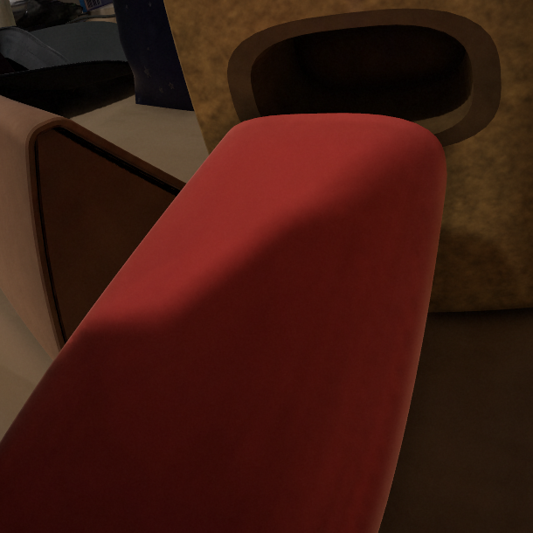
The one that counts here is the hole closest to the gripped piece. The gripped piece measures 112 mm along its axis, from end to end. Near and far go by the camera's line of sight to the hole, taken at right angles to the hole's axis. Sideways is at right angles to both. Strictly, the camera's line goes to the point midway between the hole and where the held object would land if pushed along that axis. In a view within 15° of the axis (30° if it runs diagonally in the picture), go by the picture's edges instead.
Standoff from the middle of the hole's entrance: 10 mm
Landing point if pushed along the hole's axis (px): (340, 139)
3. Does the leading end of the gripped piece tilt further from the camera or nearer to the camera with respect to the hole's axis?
Nearer
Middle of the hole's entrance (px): (357, 88)
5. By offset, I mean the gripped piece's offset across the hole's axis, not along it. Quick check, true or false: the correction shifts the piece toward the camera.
True
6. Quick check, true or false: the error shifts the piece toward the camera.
False
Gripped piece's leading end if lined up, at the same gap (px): (346, 112)
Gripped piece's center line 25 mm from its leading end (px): (276, 278)
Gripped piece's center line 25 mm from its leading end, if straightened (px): (285, 268)
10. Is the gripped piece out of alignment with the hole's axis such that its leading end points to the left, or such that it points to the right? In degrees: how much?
1° right
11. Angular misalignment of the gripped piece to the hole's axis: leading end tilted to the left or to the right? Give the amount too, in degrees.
1° right
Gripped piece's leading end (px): (328, 166)
